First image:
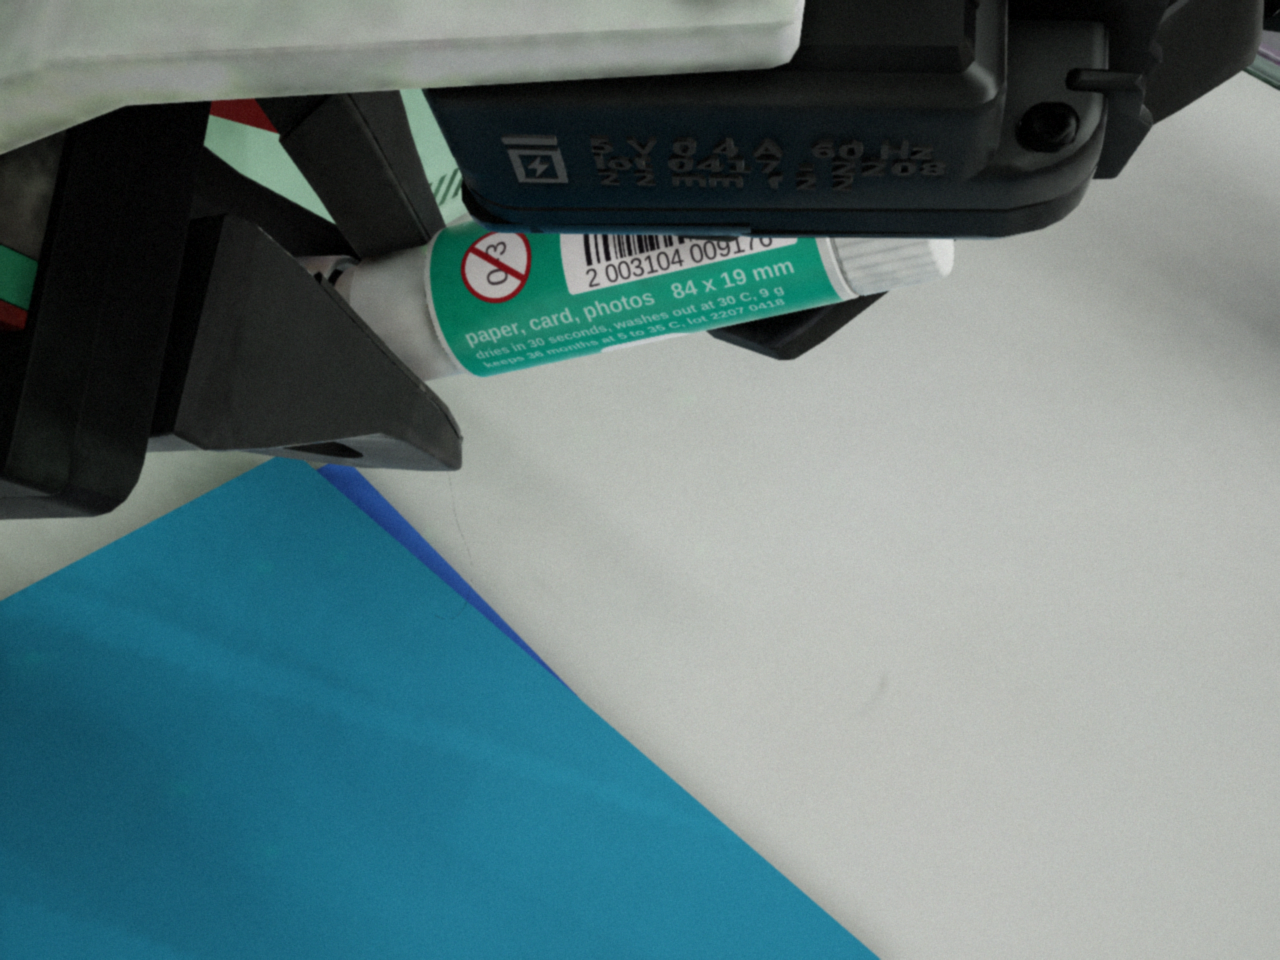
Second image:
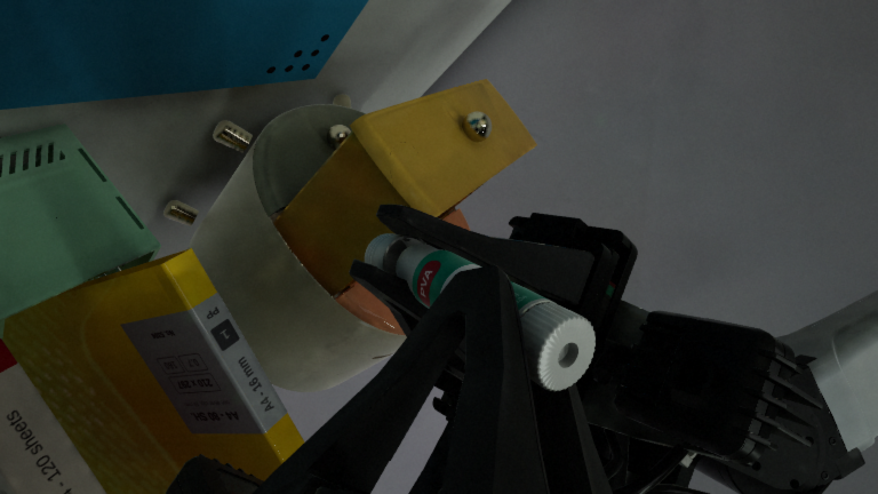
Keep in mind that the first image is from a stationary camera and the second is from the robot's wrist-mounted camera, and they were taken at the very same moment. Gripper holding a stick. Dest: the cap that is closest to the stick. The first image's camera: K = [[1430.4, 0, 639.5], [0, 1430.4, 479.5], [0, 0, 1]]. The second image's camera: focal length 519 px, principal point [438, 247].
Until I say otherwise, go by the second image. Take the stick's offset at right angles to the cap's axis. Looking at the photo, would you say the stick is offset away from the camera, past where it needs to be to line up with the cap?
Yes

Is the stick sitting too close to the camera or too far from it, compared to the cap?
Too far

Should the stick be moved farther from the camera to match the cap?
No

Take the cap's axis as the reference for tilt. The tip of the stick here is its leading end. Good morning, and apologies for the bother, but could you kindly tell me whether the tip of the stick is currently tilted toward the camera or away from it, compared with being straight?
Toward

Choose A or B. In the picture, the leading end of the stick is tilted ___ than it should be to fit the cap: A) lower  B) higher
B

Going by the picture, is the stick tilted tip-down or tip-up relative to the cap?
tip-up

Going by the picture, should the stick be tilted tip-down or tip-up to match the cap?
tip-down
